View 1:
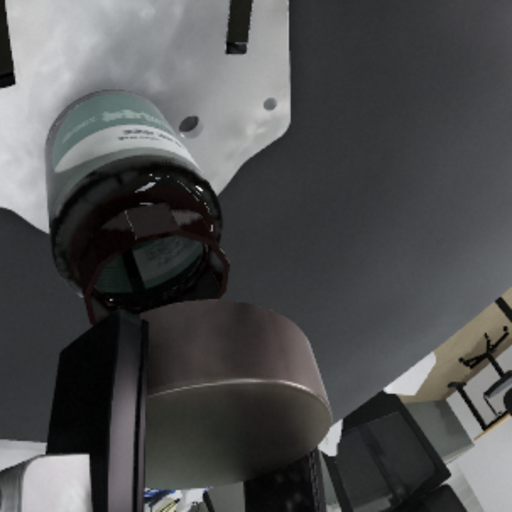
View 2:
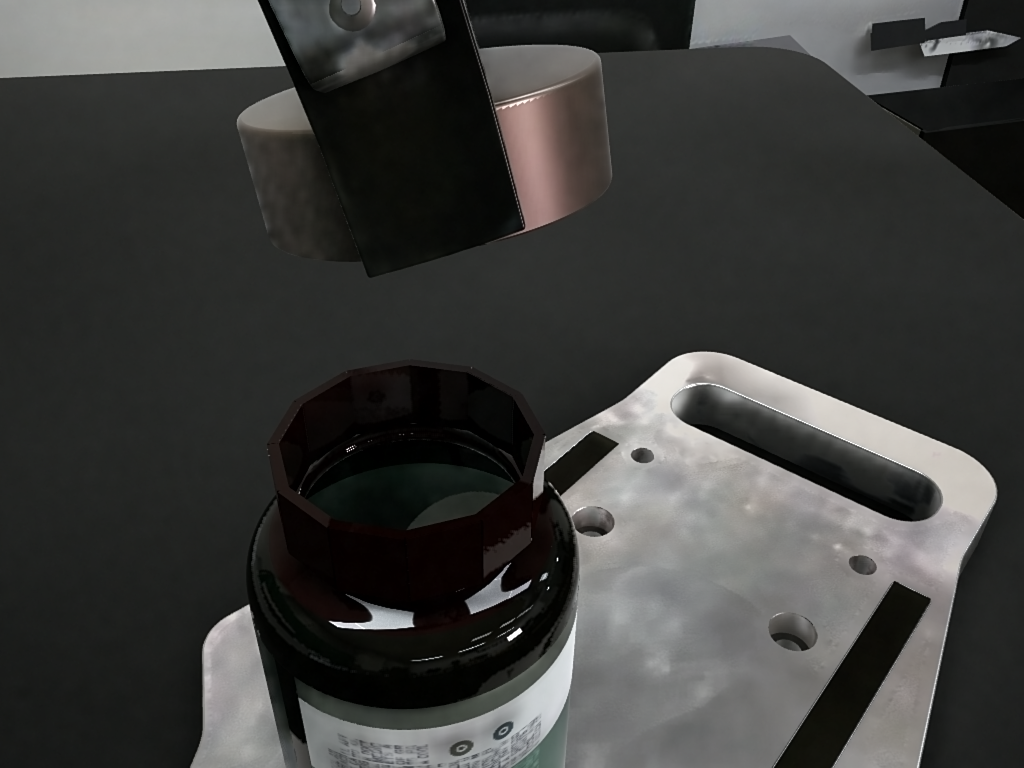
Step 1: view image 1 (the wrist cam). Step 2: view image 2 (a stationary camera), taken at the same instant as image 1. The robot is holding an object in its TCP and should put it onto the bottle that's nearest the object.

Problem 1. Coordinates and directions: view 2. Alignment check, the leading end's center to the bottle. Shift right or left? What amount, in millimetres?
Left, 8 mm
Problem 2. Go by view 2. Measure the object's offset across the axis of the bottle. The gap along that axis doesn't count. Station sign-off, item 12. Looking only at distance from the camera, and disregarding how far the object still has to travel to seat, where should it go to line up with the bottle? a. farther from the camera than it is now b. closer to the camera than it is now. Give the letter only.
b
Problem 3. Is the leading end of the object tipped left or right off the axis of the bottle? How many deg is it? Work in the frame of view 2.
Right, 8°
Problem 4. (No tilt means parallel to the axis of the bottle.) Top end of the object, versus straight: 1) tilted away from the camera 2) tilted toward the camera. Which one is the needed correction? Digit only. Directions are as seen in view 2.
2
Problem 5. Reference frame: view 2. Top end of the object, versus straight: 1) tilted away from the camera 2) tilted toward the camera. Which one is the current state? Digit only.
1
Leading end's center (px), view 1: (198, 380)
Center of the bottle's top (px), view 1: (159, 292)
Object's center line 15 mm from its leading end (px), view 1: (206, 437)
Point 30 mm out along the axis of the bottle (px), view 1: (189, 368)
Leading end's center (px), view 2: (440, 198)
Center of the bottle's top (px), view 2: (407, 438)
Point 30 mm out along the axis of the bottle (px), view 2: (397, 291)
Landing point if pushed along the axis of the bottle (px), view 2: (447, 404)
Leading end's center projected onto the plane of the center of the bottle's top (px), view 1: (153, 266)
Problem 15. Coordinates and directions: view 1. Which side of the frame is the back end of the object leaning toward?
Left
